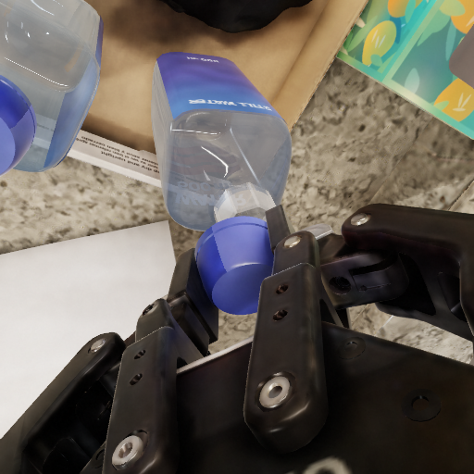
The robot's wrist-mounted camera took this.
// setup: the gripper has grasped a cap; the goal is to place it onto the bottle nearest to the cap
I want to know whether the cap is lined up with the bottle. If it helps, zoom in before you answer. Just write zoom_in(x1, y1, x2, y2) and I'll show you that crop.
zoom_in(160, 150, 340, 330)
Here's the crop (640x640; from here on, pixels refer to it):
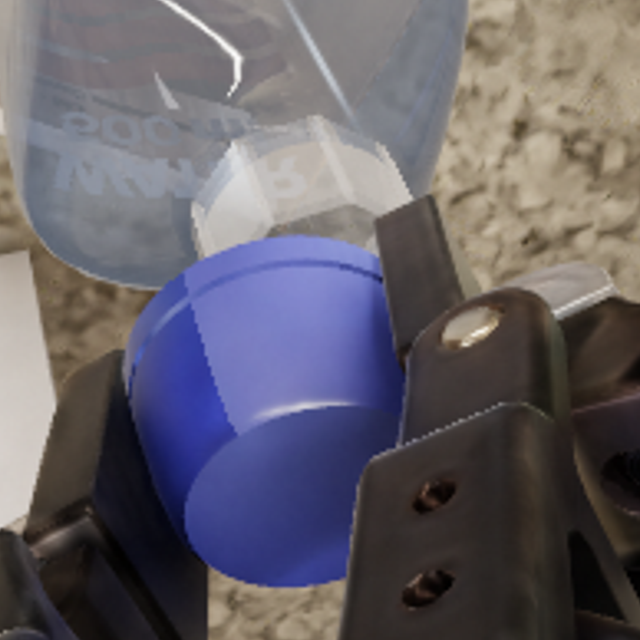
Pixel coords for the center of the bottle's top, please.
[329, 291]
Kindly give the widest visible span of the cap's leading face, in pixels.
302 px
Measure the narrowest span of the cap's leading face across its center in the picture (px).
219 px
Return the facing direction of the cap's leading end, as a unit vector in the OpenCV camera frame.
[-0.19, -0.64, 0.74]
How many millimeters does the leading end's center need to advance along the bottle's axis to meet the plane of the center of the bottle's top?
10.6 mm
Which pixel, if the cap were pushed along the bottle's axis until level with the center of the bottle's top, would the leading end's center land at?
[253, 292]
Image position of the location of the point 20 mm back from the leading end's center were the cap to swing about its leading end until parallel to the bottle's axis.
[316, 477]
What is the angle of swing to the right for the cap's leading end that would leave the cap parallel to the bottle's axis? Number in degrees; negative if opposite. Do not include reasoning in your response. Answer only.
-2.2
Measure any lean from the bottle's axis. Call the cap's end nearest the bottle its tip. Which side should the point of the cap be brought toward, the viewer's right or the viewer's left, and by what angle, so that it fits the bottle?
The viewer's left, 2.2°
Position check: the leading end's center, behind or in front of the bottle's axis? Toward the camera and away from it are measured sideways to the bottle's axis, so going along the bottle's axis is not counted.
in front
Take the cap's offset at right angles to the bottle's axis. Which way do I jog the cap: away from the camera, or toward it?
away
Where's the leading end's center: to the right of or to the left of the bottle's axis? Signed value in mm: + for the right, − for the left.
-7.9
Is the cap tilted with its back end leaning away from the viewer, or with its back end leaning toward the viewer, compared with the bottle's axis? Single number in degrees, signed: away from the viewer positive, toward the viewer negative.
4.0
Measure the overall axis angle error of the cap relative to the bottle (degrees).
4.5°
